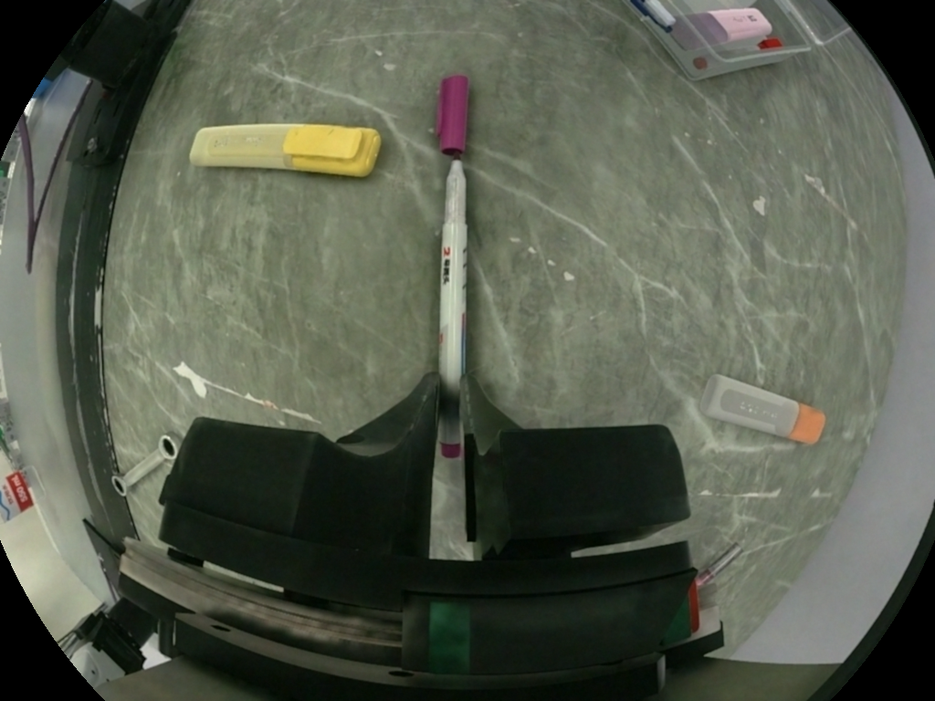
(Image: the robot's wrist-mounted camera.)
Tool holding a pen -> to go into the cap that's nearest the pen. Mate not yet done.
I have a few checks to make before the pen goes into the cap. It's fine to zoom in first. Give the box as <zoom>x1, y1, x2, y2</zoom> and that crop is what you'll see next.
<zoom>400, 110, 510, 220</zoom>
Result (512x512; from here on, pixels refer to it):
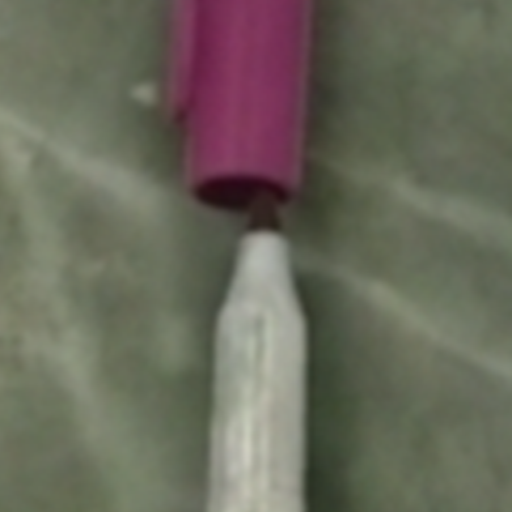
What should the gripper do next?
Tilt the pen's rear end 3.8° to the far side, pivoting on its leading end. Shift the pen 2.2 mm left and 4.5 mm to the far side. Then push it straight in.
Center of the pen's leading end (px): (265, 190)
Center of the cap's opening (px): (241, 194)
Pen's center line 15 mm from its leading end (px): (260, 332)
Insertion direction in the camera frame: [0.04, -0.98, -0.18]
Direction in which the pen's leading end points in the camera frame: [0.02, -0.99, -0.12]
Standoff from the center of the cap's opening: 1.4 mm
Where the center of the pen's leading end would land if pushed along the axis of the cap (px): (265, 178)
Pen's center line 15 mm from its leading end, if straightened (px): (257, 335)
